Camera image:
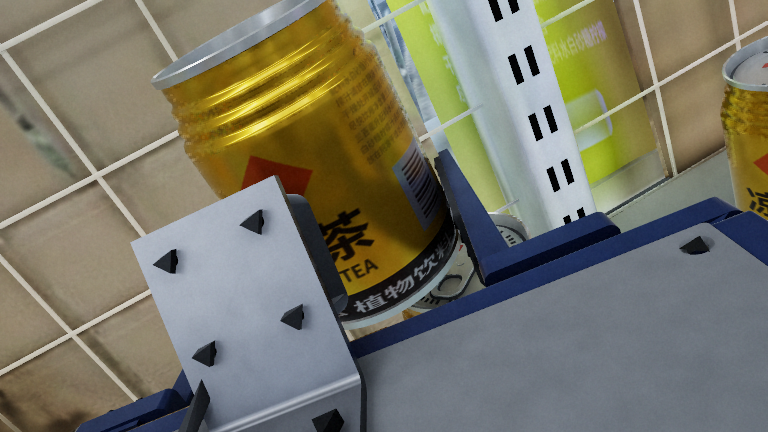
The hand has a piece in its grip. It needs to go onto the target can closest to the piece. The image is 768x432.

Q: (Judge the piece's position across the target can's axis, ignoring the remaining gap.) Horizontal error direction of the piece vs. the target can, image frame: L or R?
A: L
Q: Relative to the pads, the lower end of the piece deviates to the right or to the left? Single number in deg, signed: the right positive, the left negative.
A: 0.3
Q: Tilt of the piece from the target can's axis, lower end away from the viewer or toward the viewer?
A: away
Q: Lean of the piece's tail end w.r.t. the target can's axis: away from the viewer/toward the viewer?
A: toward
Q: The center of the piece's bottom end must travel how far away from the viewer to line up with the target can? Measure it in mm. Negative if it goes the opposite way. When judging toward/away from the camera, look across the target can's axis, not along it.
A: 9.6
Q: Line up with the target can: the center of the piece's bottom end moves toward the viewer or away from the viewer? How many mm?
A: away, 9.6 mm
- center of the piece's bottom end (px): (377, 263)
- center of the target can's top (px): (457, 255)
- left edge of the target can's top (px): (391, 290)
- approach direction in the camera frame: [0.42, 0.80, 0.43]
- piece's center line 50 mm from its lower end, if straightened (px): (311, 146)
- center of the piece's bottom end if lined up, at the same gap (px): (439, 217)
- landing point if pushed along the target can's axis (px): (399, 301)
